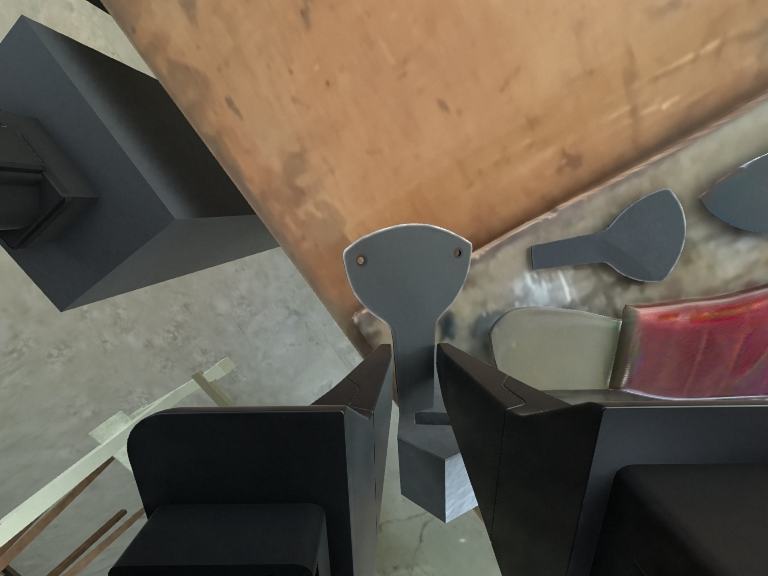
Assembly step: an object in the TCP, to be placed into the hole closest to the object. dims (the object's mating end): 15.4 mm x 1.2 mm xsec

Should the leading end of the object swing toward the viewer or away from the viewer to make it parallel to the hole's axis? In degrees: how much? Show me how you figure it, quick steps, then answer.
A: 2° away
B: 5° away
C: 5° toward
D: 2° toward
If it were straight, the object would be seen about 50° from end-on
It's seen about 55° from end-on
Its back end leans 55 - 50 = 5° away from the viewer, so its leading end points toward the viewer
Answer: B
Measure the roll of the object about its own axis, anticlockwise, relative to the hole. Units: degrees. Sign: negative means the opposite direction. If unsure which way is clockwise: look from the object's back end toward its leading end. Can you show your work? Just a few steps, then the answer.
Across its leading end, its midline runs from (399, 415) to (433, 407)
Matched to the hole, that would run from (398, 411) to (434, 412)
So it's rolled about 23° anticlockwise
Answer: 23
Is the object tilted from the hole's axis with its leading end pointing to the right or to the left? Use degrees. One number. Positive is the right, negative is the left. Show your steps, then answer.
Leading end at (416, 411)
50 mm back along its center line: (411, 289)
If it were straight, that would be at (411, 292)
The difference has a component of 0.3 px to the left
At about 2.81 px/mm, that's 0.3 / 2.81 = 0.1 mm
Its back end leans asin(0.1 / 50) = 0° that way
Answer: 0
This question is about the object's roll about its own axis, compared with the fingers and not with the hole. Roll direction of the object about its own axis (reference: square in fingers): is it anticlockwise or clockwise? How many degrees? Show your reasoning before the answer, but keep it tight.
Across its leading end, its midline runs from (399, 415) to (433, 407)
Square in the fingers, that would run from (398, 412) to (434, 410)
So it's rolled about 16° anticlockwise
Answer: anticlockwise, 16°
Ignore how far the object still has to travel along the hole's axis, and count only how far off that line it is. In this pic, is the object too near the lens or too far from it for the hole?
Too near
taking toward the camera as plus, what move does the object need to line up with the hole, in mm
-2.9 mm
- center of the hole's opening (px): (440, 418)
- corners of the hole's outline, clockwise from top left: (414, 411), (466, 413), (469, 426), (414, 424)
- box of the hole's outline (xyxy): [414, 411, 469, 426]
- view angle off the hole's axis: 49°
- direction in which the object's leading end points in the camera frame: [0.06, 0.98, 0.20]
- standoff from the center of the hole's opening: 5.3 mm
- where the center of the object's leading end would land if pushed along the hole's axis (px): (417, 422)
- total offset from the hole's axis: 10.0 mm
